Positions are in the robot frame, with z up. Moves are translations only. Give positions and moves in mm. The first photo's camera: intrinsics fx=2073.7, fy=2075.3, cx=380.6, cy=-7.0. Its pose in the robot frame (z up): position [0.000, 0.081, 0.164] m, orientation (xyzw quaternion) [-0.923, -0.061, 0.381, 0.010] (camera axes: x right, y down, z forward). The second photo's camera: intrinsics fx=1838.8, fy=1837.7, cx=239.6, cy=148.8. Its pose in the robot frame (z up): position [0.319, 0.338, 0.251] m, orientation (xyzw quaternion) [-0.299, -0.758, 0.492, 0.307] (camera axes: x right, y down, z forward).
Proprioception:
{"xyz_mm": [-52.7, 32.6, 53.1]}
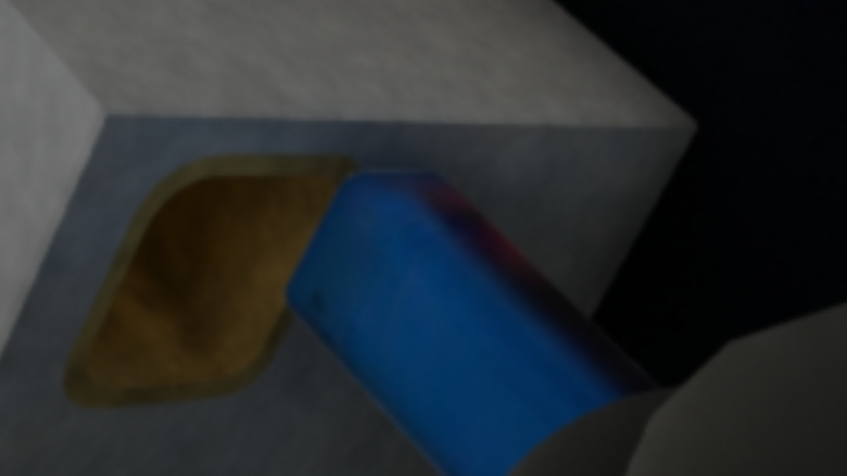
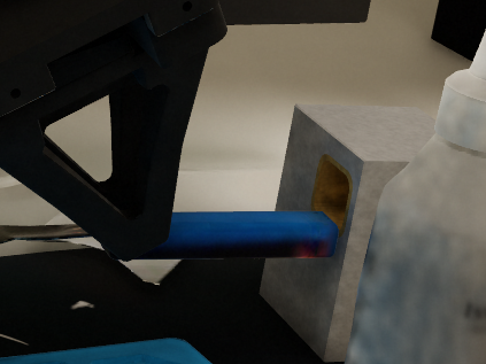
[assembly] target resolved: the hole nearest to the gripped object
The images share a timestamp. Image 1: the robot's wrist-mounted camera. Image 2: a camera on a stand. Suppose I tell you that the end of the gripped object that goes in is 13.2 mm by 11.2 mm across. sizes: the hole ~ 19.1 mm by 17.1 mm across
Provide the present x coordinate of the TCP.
-52.7 mm
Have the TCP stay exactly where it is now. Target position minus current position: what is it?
[0.0, 0.0, 0.0]
